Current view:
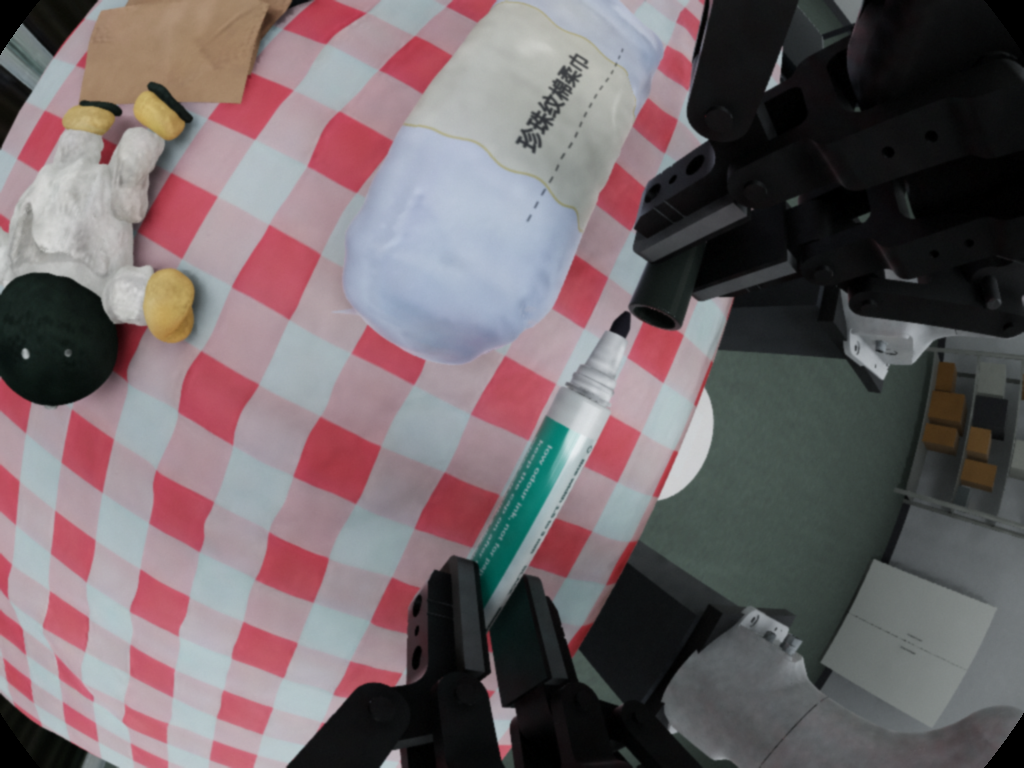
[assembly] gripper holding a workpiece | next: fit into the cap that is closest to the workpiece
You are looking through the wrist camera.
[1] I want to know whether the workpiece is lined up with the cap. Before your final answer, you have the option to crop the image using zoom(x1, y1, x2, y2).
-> zoom(570, 250, 730, 410)
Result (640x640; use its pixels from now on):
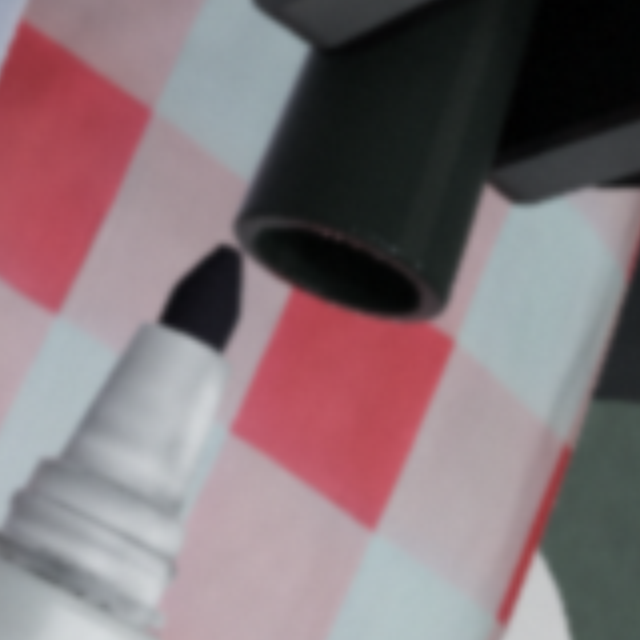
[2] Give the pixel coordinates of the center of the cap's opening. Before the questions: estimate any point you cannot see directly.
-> (337, 271)
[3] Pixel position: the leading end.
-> (231, 248)
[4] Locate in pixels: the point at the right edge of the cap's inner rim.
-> (419, 306)
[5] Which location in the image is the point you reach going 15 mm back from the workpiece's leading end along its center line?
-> (140, 441)
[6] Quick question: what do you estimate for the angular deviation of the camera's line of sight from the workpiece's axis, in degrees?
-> 76 degrees
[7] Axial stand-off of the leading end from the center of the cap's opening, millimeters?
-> 2.1 mm
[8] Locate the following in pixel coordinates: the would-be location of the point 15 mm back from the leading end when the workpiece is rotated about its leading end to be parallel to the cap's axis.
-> (151, 444)
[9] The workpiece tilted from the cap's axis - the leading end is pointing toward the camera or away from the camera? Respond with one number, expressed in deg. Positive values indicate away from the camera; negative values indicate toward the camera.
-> -4
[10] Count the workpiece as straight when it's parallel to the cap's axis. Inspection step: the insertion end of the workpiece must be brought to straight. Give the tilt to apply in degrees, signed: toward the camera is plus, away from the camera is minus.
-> -4°
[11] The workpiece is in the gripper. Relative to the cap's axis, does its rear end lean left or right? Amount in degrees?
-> left, 3 degrees
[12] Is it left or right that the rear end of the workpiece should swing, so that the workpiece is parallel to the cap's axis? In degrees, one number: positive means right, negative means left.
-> 3
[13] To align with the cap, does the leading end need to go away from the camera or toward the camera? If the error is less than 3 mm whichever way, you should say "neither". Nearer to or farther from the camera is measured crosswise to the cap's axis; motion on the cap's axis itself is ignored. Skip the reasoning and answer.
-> neither
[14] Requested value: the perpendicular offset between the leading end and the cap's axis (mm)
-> 7.7 mm
